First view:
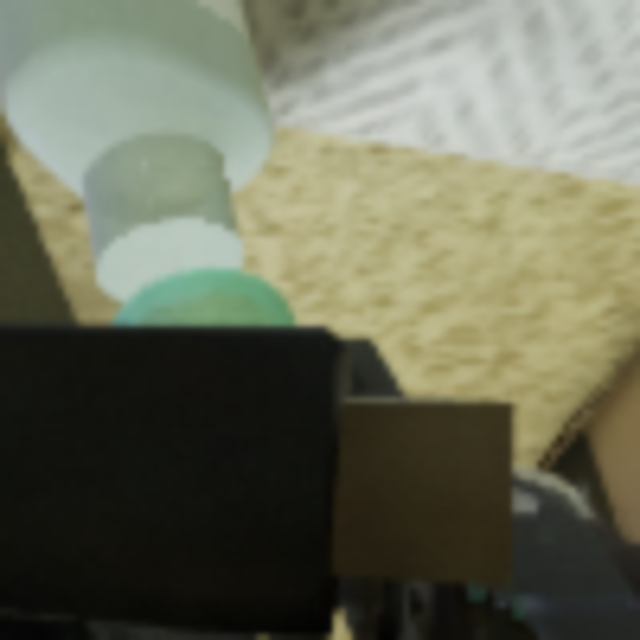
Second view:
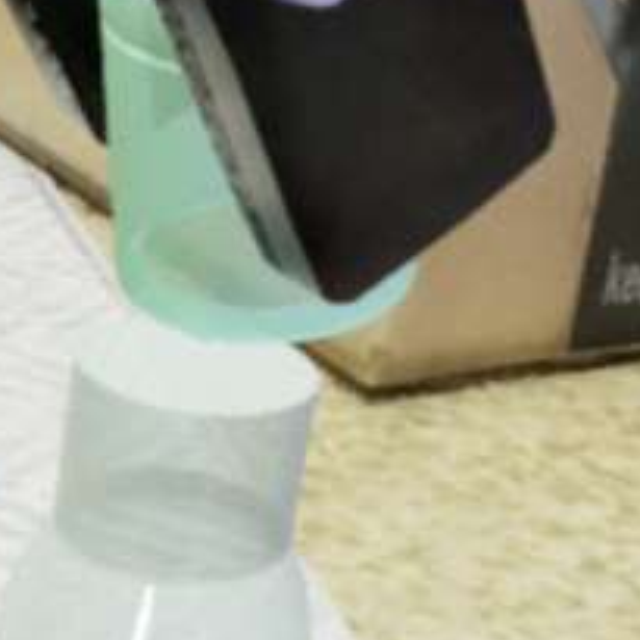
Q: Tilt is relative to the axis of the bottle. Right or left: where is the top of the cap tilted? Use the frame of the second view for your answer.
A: left
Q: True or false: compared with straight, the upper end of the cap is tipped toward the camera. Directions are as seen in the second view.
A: True
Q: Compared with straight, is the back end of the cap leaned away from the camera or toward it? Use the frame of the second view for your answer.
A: Toward the camera
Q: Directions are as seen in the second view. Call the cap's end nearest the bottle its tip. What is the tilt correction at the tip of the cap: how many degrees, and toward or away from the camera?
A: 11.6° toward the camera
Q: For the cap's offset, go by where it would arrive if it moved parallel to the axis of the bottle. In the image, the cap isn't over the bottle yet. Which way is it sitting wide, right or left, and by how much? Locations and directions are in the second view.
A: Right, 4 mm
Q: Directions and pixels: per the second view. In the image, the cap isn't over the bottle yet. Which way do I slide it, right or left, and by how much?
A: Left, 4 mm
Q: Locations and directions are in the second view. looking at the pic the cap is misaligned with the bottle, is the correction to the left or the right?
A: to the left
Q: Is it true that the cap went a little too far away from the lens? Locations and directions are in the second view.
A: Yes
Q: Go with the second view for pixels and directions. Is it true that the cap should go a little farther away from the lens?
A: No
